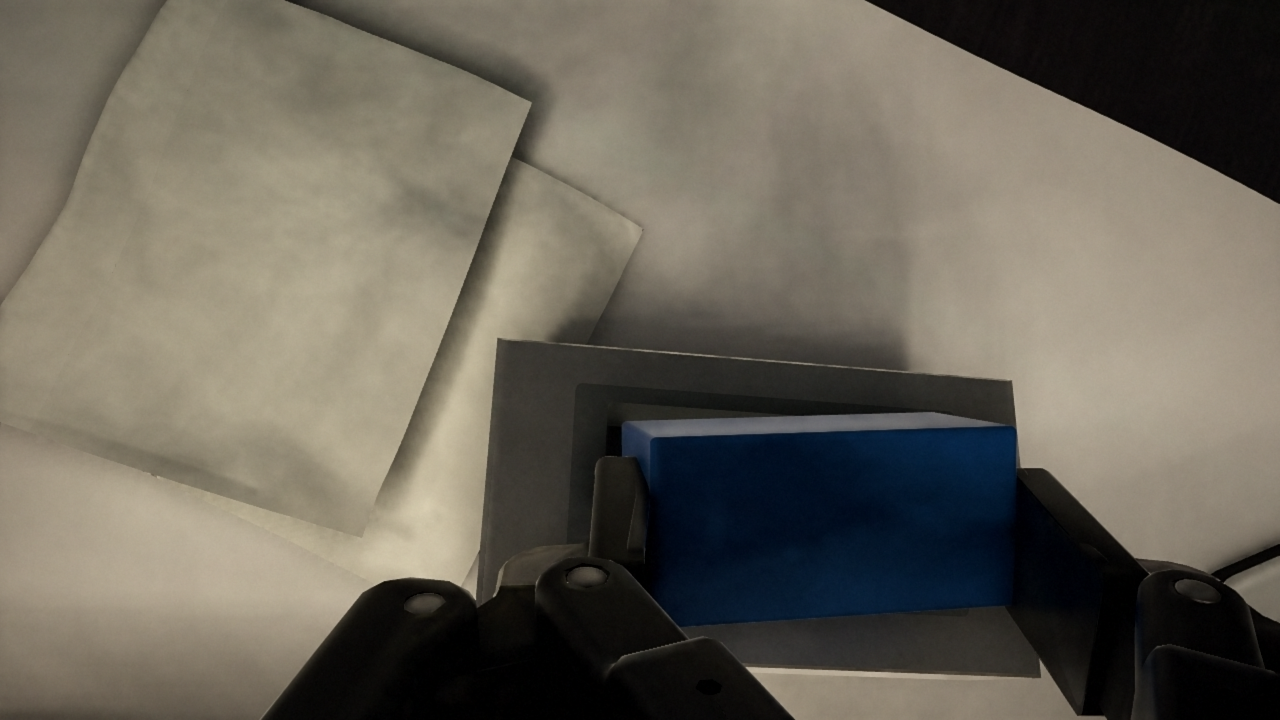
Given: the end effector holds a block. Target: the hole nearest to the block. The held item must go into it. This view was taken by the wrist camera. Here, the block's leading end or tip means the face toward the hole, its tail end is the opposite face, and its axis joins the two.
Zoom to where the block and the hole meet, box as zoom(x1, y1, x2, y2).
zoom(350, 10, 1060, 720)
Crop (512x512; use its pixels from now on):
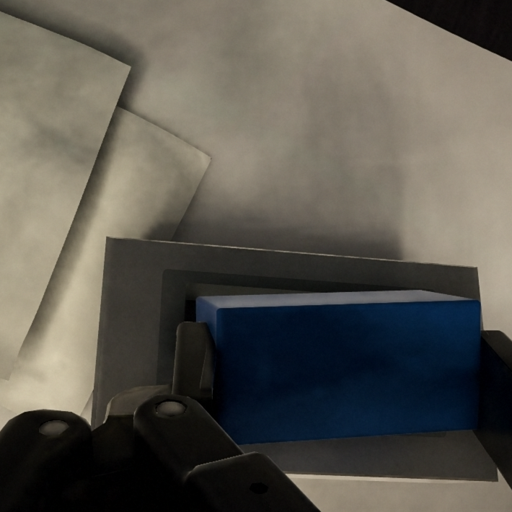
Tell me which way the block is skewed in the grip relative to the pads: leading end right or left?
left
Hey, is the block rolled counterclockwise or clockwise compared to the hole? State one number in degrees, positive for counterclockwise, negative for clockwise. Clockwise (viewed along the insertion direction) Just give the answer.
+6
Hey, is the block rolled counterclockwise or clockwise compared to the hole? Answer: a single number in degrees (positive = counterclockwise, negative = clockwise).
+6
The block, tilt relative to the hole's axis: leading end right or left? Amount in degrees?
2° left
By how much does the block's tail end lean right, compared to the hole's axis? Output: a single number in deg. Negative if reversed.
+2
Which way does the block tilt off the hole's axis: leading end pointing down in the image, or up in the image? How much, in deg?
21° up
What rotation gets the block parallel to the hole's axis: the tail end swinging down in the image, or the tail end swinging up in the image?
up
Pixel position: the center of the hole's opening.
(303, 352)
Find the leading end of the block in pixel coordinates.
(311, 349)
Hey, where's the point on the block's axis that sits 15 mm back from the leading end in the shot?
(332, 360)
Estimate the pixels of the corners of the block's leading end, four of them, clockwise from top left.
(194, 296), (421, 289), (421, 400), (196, 413)
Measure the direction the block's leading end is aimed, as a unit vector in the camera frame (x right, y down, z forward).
[-0.17, -0.04, 0.98]
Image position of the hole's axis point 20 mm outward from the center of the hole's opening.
(327, 336)
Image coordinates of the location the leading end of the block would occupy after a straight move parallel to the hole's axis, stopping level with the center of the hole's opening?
(304, 354)
